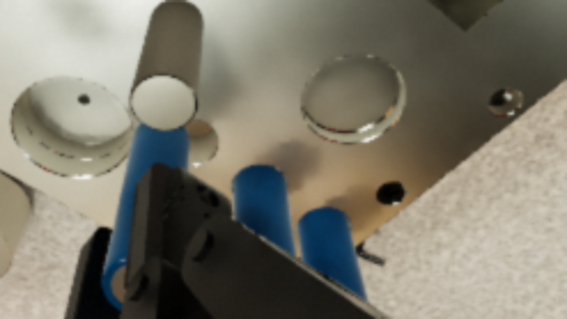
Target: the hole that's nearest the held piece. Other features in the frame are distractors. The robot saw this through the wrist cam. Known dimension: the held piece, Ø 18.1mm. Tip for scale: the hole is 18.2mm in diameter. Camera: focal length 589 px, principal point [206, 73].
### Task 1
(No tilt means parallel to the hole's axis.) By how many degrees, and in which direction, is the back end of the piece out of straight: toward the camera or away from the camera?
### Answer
6°, toward the camera

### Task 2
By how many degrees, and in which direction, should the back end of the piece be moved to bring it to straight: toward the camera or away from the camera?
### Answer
6°, away from the camera

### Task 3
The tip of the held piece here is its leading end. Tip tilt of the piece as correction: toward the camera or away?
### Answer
As correction, the tip should be tilted 6° toward the camera.

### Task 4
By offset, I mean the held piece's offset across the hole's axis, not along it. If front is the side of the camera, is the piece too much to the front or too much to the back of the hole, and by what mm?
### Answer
Too much to the front, 1.8 mm.

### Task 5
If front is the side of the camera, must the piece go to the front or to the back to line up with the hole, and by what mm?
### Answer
To the back, 1.8 mm.

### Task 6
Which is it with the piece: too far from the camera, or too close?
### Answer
Too close to the camera, 1.8 mm.

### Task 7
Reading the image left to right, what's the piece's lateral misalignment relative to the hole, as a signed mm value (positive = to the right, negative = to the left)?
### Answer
-9.0 mm
